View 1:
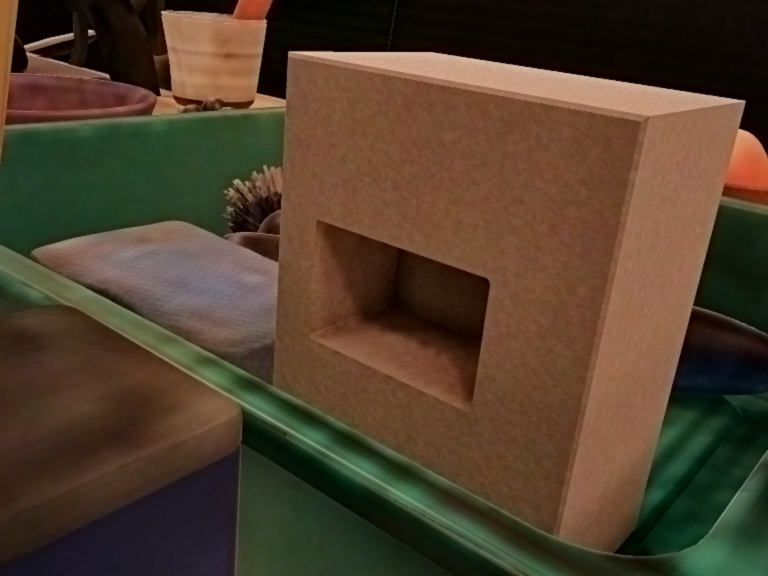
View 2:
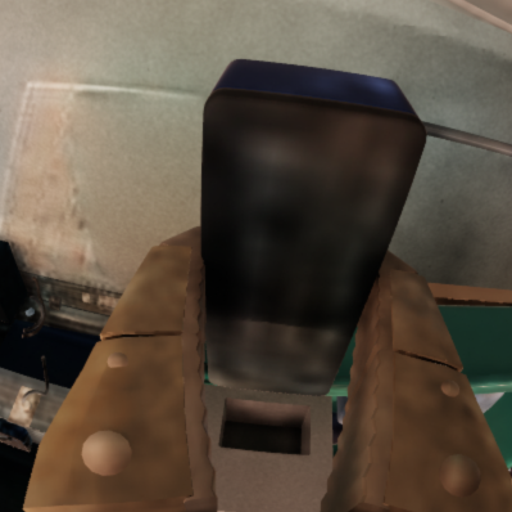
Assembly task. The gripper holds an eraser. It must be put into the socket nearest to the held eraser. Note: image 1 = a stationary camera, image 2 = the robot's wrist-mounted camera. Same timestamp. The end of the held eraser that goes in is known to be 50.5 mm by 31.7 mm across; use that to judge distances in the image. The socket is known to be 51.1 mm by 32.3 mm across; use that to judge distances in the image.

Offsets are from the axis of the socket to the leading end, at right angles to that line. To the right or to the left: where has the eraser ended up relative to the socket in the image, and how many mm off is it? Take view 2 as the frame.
To the left, 4.4 mm

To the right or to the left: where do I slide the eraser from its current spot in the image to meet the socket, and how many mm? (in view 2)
To the right, 4.4 mm

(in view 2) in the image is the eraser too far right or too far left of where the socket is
too far left

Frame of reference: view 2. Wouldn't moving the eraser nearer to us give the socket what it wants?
Yes

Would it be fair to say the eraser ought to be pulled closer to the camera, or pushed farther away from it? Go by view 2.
pulled
